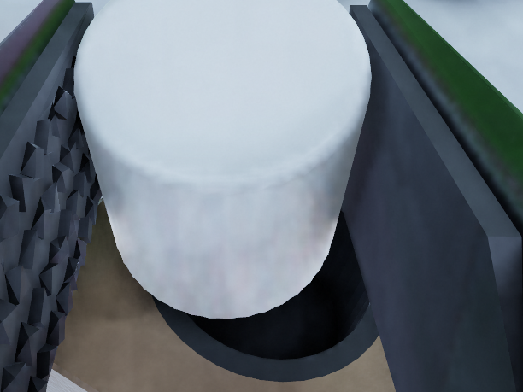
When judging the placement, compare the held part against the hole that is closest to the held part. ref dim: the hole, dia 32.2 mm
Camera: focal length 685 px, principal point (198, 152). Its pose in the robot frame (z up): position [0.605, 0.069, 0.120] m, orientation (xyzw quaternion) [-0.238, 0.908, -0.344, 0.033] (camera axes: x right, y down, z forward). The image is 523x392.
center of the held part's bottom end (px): (223, 215)
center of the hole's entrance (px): (269, 258)
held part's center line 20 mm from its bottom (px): (222, 135)
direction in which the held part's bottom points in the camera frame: [0.04, 0.55, 0.84]
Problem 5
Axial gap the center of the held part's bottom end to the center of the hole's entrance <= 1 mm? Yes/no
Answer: no
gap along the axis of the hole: 11 mm
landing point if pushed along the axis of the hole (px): (213, 256)
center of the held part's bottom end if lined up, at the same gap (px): (283, 218)
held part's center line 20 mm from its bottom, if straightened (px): (245, 119)
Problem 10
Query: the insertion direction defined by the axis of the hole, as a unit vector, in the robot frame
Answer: [0.00, 0.00, -1.00]
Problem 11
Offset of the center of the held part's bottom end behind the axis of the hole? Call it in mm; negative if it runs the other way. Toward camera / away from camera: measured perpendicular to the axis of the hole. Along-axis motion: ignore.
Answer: -3
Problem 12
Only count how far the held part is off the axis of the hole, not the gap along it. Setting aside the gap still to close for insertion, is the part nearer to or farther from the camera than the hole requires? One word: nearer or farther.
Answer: nearer
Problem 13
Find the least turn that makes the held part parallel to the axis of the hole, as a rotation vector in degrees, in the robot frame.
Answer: [10, -4, 0]
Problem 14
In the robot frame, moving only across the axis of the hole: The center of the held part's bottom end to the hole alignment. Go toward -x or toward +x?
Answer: -x
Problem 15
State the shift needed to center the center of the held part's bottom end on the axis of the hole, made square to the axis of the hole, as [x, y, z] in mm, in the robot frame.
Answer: [-7.6, -4.1, 0.0]
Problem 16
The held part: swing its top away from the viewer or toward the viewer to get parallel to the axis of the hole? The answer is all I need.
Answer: away
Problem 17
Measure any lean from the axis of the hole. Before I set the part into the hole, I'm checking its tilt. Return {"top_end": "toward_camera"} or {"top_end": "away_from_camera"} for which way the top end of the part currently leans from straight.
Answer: {"top_end": "toward_camera"}
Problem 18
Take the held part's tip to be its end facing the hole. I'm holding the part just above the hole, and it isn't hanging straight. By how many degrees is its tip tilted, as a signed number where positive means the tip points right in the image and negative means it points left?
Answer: 6°
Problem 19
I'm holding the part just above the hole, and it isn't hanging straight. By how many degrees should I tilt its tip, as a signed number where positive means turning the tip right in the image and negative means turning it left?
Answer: -6°
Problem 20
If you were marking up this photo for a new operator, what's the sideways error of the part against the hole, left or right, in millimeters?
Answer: Left, 8 mm
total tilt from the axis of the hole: 11°
